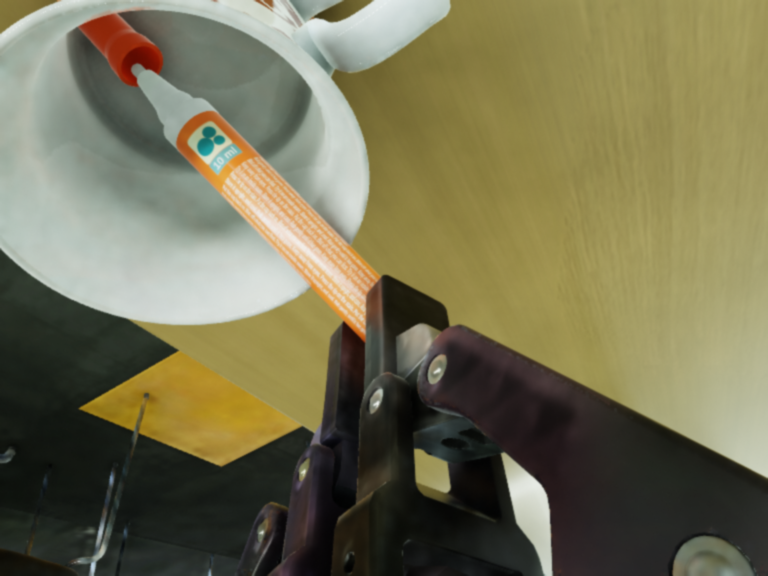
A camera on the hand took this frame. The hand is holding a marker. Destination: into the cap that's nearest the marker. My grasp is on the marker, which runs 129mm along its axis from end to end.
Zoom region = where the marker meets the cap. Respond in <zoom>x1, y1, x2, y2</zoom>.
<zoom>80, 20, 200, 140</zoom>
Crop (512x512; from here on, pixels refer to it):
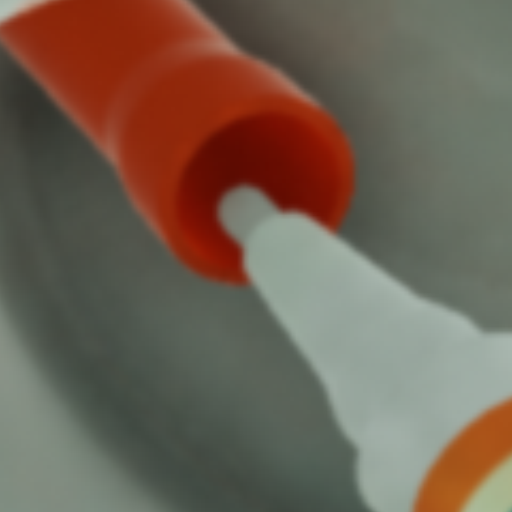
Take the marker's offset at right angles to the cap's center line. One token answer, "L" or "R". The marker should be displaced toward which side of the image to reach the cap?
R
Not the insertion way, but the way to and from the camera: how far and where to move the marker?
2.5 mm farther from the camera
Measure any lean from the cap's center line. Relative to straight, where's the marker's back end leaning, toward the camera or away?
It's leaning away from the camera.
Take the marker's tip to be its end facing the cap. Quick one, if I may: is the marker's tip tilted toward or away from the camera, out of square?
Toward
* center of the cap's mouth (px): (260, 193)
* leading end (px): (235, 201)
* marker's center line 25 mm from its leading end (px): (462, 433)
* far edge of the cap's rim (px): (309, 244)
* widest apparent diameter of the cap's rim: 174 px
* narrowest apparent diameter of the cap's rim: 145 px
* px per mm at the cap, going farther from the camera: 11.4
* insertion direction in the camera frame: [-0.69, -0.70, 0.18]
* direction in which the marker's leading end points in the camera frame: [-0.70, -0.70, 0.12]
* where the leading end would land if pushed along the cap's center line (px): (222, 188)
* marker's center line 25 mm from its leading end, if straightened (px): (449, 421)
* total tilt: 4.0 degrees
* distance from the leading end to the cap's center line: 3.1 mm
